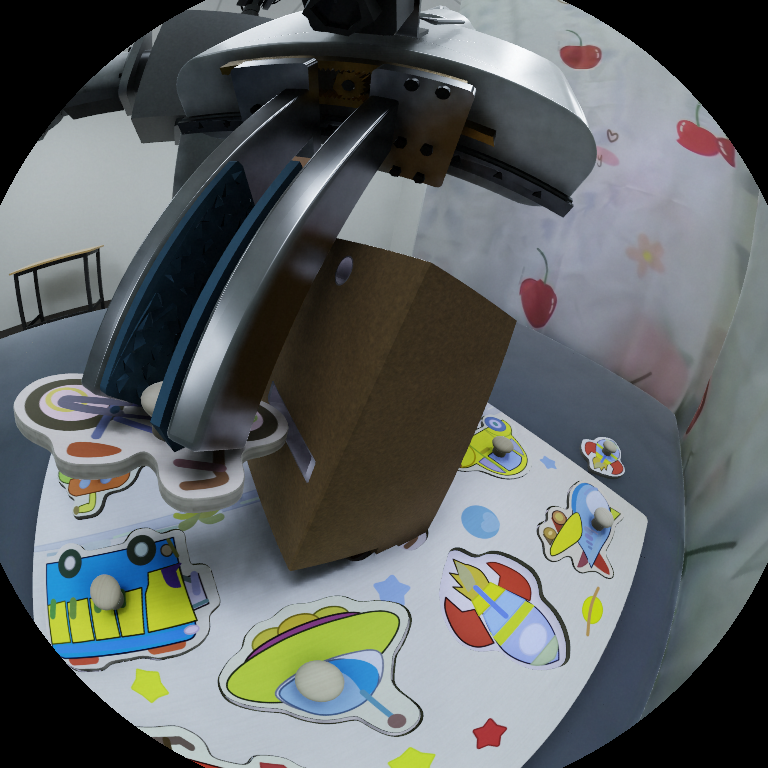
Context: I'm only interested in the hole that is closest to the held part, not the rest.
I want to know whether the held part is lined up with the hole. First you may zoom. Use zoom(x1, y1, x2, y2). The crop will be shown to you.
zoom(0, 290, 420, 710)
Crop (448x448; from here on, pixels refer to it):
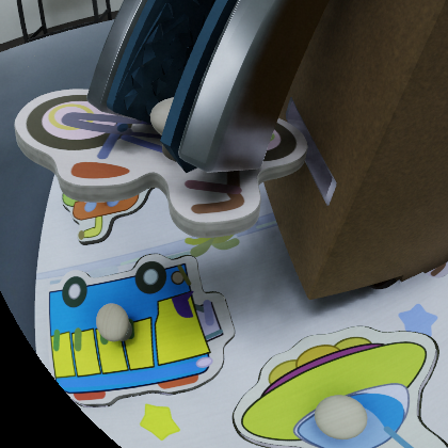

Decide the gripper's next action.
Roll the held part 9° clockwise, as seen from its back end. Move the held part 1.7 mm further from the camera. Then push it straight in.
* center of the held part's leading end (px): (303, 141)
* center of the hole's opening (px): (305, 144)
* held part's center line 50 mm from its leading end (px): (101, 122)
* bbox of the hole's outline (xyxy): [286, 100, 332, 199]
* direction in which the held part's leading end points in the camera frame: [0.75, 0.11, 0.65]
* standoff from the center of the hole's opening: 1.3 mm
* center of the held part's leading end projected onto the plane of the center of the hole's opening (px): (308, 141)
